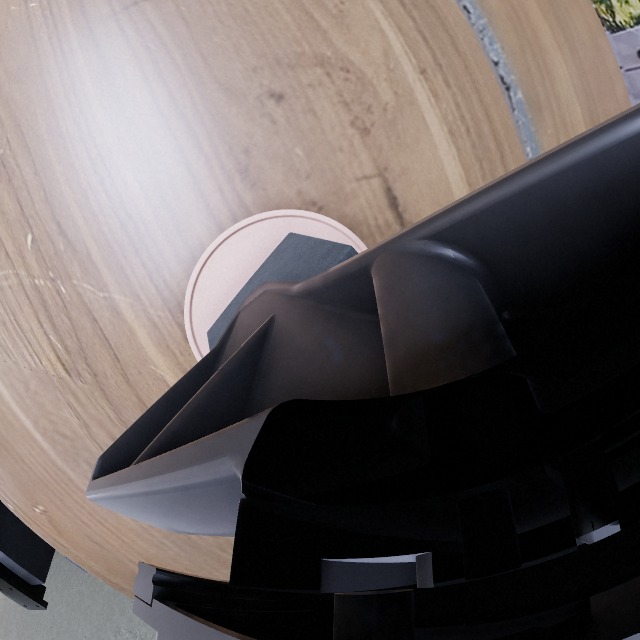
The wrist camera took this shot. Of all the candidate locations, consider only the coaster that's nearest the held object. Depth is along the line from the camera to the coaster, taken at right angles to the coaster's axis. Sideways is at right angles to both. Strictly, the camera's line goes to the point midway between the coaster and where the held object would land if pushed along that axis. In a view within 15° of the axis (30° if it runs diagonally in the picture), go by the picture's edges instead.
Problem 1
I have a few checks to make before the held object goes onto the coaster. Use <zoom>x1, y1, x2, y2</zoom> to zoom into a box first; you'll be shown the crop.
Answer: <zoom>120, 80, 460, 420</zoom>
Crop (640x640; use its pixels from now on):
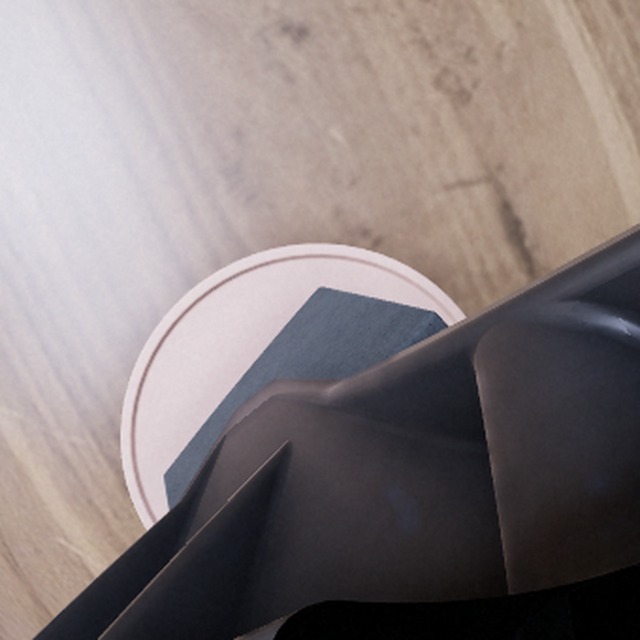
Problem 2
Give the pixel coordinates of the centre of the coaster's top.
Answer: (318, 443)
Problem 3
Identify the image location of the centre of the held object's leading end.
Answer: (323, 448)
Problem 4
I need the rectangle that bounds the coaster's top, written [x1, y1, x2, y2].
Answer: [132, 255, 488, 603]
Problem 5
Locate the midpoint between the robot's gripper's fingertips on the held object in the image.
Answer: (353, 470)
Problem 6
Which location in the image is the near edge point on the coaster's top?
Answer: (224, 279)
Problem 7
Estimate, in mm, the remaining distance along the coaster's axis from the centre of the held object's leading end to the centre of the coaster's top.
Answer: 7.2 mm
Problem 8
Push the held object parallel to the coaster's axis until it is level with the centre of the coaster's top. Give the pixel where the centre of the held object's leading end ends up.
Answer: (318, 440)
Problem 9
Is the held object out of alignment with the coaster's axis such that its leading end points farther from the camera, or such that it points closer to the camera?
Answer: Closer
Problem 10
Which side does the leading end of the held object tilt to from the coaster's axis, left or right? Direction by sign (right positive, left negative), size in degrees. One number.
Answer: -6
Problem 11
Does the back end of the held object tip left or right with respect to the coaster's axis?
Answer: Right
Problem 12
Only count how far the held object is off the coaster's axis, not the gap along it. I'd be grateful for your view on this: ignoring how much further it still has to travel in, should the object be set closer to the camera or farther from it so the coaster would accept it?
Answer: farther
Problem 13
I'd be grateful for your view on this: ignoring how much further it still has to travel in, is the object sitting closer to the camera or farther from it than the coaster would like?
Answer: closer
